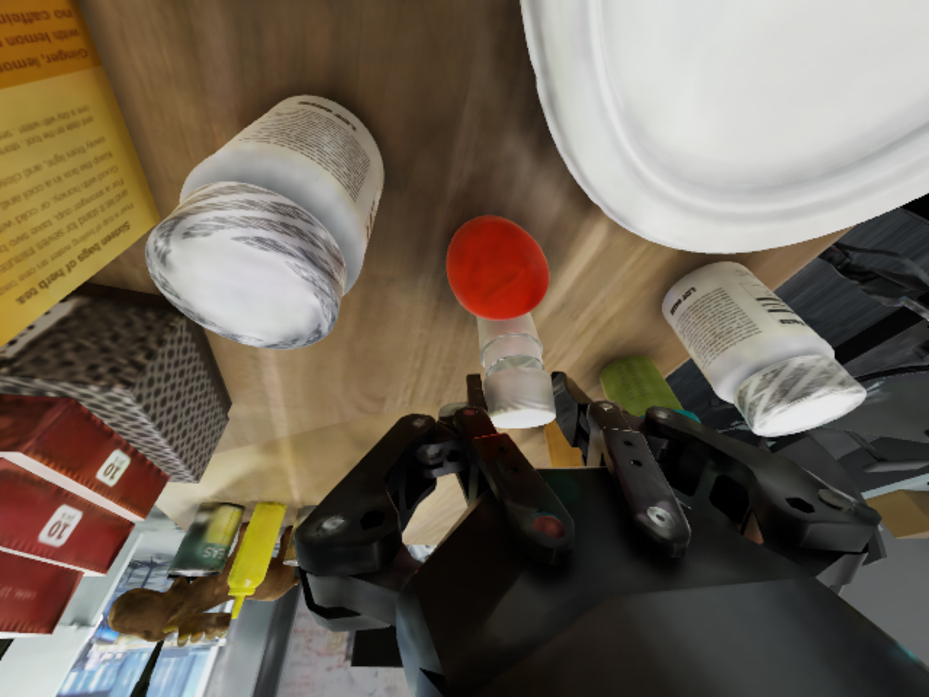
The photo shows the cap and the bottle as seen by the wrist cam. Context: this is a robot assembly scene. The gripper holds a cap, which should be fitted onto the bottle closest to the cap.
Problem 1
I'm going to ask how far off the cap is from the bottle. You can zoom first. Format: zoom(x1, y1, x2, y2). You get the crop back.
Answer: zoom(420, 340, 570, 490)
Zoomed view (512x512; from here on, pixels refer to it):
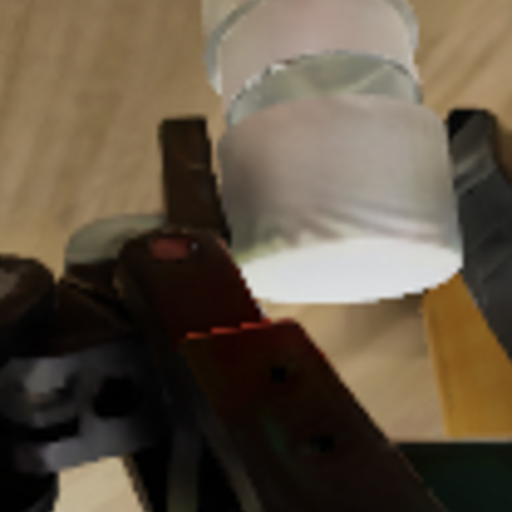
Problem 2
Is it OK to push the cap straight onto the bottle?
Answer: Not yet. Tilt the cap's tail end 4° right and 14° towards the camera, pivoting on its leading end. Shift the cap 2 mm away from the camera. Then slide it straight on.
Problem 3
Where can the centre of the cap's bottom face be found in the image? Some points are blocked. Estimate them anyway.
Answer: (329,140)
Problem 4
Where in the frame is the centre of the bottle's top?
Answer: (323,116)
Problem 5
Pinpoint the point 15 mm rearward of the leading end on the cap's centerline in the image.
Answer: (340,242)
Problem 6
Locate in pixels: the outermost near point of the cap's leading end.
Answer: (318,95)
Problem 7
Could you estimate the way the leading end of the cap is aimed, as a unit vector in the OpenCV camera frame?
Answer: [-0.04, -0.89, 0.46]
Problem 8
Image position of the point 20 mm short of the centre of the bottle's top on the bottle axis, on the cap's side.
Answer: (345,233)
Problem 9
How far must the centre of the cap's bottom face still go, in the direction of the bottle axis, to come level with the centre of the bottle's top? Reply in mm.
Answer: 6 mm
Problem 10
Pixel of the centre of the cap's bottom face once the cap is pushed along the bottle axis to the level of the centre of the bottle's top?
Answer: (323,108)
